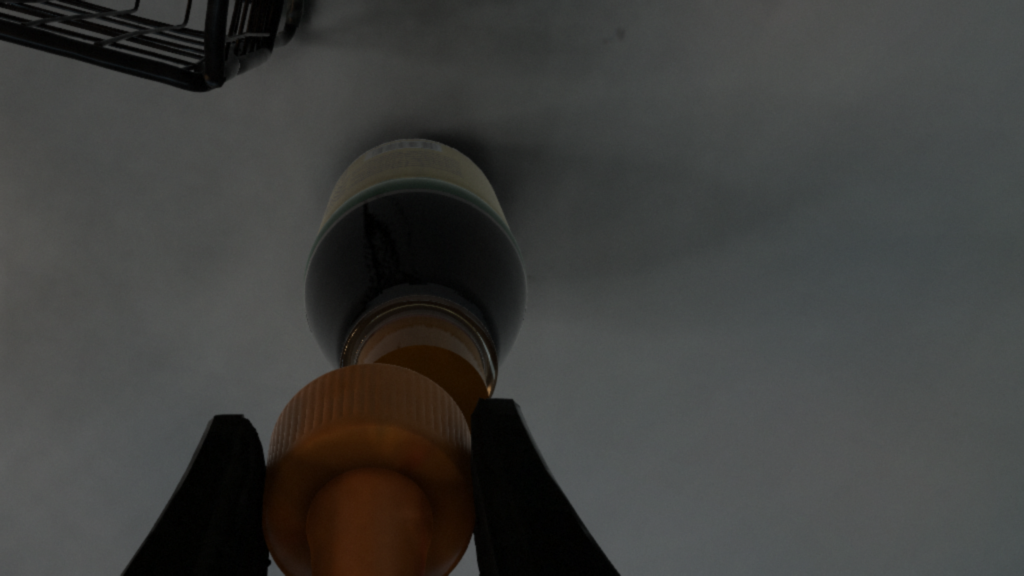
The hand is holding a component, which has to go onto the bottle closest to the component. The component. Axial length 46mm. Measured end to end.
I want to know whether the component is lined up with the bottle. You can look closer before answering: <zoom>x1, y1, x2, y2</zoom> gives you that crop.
<zoom>190, 200, 560, 570</zoom>
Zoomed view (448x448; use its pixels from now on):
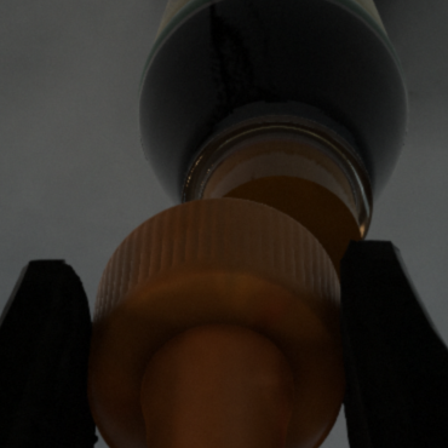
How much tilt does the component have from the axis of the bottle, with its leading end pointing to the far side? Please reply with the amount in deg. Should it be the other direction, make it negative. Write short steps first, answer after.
Leading end at [220, 307]
30 mm back along its center line: [216, 439]
If it were straight, that would be at [210, 438]
The difference has a component of 1.0 px to the far side
At about 8.25 px/mm, that's 1.0 / 8.25 = 0.1 mm
Its rear end leans asin(0.1 / 30) = 0° that way
=> 0
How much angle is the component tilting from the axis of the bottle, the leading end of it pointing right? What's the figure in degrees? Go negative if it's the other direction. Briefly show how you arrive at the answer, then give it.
Leading end at [220, 307]
30 mm back along its center line: [216, 439]
If it were straight, that would be at [210, 438]
The difference has a component of 5.8 px right
At about 9.58 px/mm, that's 5.8 / 9.58 = 0.6 mm
Its rear end leans asin(0.6 / 30) = 1° that way, so its leading end points left
=> -1
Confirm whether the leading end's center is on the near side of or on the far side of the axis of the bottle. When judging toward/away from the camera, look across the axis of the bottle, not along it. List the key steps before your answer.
Leading end at [220, 307], bottle at [279, 253]
Gap along the axis ≈ 23.6 mm
Pushed straight on, it lands at [225, 234]
Its miss has a component of 19.0 px to the near side
Scale that way ≈ 6.13 px/mm
Offset = 19.0 / 6.13 = 3.1 mm
=> Near side
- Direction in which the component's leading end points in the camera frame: [-0.12, -0.30, 0.95]
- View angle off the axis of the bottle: 25°
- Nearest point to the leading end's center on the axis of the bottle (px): [282, 328]
